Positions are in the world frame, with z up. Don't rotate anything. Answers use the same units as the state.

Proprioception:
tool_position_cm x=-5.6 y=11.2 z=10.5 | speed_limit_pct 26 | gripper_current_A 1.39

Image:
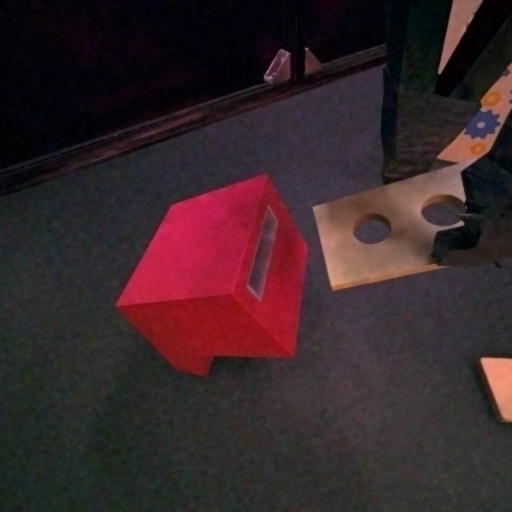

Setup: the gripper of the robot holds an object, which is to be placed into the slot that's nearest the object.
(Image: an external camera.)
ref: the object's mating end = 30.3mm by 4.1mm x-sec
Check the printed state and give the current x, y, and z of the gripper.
x=-5.6 y=11.2 z=10.5
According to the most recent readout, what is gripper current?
1.39 A
